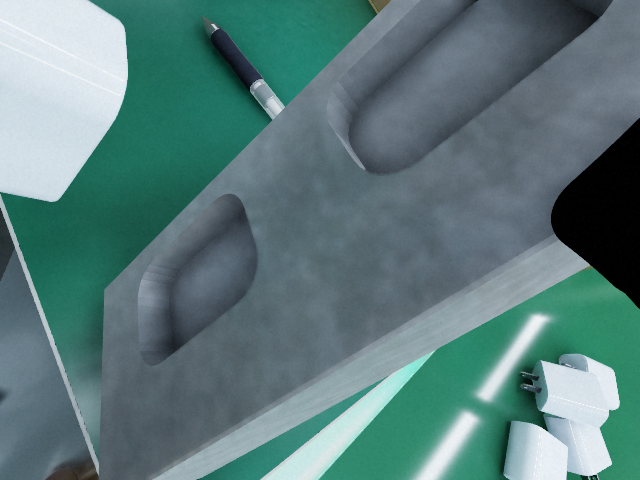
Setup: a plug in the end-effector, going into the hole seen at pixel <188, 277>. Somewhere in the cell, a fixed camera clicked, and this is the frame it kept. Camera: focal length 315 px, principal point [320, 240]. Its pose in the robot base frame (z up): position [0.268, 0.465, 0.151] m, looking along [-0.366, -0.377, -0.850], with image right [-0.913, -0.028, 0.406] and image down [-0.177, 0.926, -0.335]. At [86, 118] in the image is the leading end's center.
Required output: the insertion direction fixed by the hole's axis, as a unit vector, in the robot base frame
[-0.85, -0.03, -0.53]

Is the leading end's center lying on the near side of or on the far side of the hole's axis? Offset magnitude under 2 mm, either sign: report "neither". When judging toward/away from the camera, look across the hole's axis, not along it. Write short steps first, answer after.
Leading end at [86, 118], hole at [188, 277]
Gap along the axis ≈ 31.1 mm
Pushed straight in, it lands at [203, 180]
Its miss has a component of 24.7 px to the far side
Scale that way ≈ 1.89 px/mm
Offset = 24.7 / 1.89 = 13.1 mm
Answer: far side

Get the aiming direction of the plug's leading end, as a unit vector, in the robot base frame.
[-0.86, -0.18, -0.48]

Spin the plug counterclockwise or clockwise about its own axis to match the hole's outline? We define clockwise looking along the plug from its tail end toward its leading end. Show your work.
Across its leading end, its midline runs from [53, 170] to [129, 49]
Matched to the hole, that would run from [53, 182] to [127, 37]
So it's rolled about 11° clockwise
Answer: counterclockwise

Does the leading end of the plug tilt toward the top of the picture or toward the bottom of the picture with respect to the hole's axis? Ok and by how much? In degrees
up, 9°

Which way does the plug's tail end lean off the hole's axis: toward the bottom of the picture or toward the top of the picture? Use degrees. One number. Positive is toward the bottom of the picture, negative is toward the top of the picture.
9
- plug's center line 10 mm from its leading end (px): [27, 95]
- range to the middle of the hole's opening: 9.1 cm
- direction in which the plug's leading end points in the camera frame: [0.59, 0.15, 0.79]
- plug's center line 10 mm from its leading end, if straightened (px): [29, 88]
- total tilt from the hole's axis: 9°
